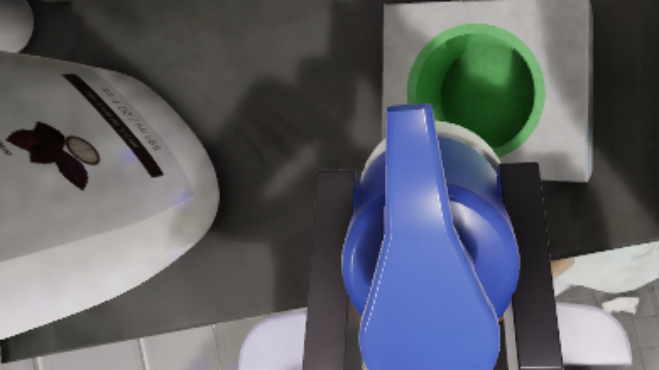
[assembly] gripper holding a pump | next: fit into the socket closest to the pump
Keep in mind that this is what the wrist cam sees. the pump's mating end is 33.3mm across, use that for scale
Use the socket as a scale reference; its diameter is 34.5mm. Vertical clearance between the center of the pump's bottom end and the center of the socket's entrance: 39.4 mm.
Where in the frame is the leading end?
(434, 188)
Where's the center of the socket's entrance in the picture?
(473, 92)
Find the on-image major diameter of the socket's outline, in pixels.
119 px
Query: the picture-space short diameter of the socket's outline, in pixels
118 px
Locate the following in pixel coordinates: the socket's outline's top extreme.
(473, 32)
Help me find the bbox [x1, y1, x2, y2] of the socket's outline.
[416, 33, 534, 151]
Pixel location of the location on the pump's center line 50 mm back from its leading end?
(433, 301)
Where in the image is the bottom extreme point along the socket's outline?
(473, 153)
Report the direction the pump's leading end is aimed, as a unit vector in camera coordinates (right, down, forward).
[0.03, -0.24, 0.97]
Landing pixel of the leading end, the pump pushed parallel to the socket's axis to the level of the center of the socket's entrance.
(469, 175)
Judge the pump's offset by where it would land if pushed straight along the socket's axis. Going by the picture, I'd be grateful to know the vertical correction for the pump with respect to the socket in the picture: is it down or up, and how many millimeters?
Up, 23.6 mm
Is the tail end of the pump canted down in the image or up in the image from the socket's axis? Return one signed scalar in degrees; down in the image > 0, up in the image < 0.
14
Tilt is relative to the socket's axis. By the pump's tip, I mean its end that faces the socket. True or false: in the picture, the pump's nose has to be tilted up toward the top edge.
False
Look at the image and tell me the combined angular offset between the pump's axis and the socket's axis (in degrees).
21°
